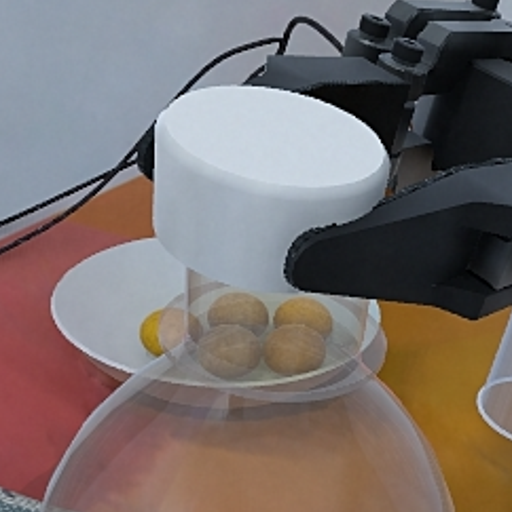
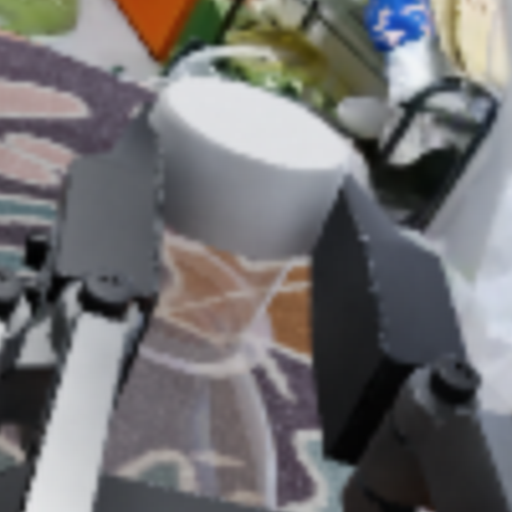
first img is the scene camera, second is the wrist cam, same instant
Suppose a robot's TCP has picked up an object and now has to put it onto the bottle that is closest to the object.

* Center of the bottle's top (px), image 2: (177, 288)
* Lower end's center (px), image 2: (225, 204)
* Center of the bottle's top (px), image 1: (275, 324)
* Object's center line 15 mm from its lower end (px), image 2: (256, 123)
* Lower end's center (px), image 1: (265, 231)
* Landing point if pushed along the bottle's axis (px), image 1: (258, 326)
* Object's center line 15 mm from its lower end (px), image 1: (277, 135)
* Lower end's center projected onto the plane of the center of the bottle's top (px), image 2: (182, 280)
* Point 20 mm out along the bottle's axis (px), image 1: (286, 207)
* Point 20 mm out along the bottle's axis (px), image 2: (230, 194)
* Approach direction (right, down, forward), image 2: [-0.43, 0.80, 0.41]

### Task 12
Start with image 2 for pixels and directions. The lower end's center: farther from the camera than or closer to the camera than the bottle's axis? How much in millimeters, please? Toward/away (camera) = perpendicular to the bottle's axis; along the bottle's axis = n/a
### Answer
Farther, 3 mm
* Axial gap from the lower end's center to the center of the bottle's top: 16 mm
